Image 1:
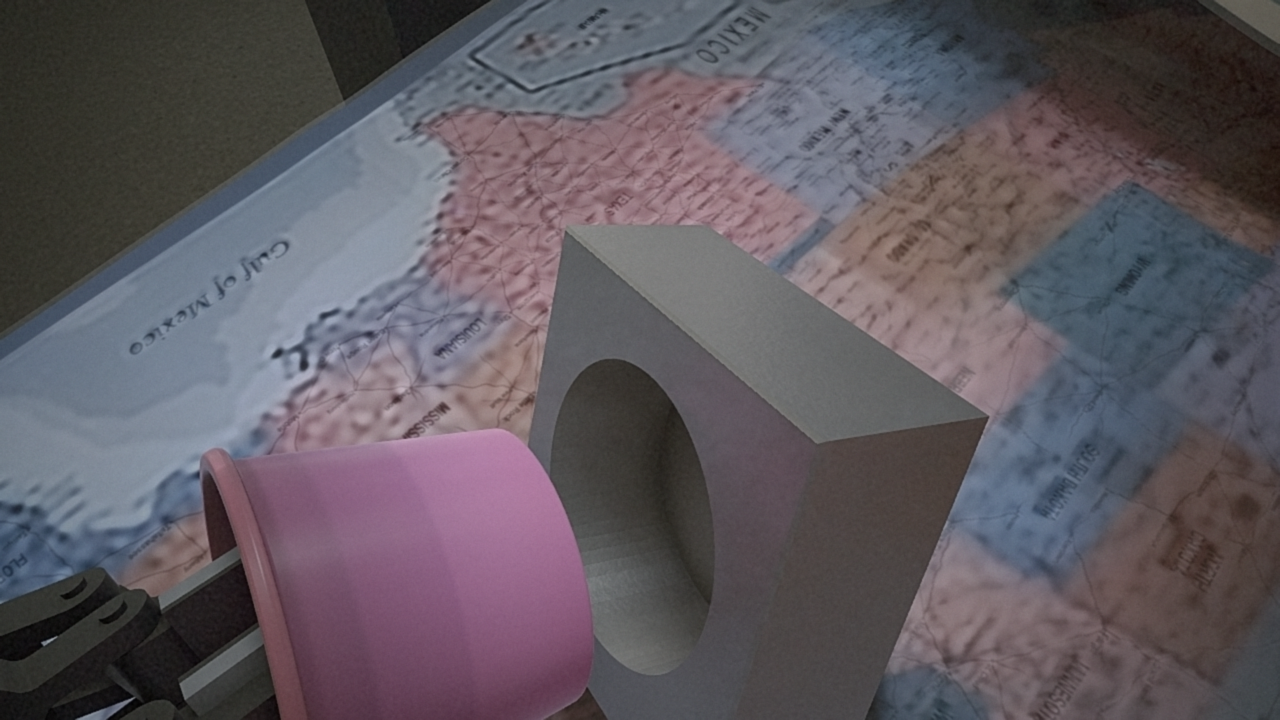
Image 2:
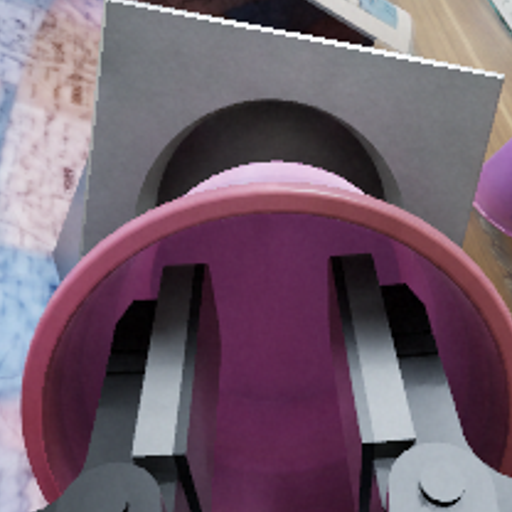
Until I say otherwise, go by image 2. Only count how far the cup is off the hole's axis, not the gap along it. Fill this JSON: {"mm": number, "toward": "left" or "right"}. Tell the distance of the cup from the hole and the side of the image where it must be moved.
{"mm": 1, "toward": "left"}

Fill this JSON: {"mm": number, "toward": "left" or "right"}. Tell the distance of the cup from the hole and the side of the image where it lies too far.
{"mm": 1, "toward": "right"}

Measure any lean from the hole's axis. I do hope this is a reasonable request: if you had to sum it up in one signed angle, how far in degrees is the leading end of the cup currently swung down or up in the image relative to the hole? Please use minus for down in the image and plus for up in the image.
+7.2°

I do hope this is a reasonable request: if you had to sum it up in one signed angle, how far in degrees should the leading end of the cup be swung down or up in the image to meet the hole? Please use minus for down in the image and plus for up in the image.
-7.2°

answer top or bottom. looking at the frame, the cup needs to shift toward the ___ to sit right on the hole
top
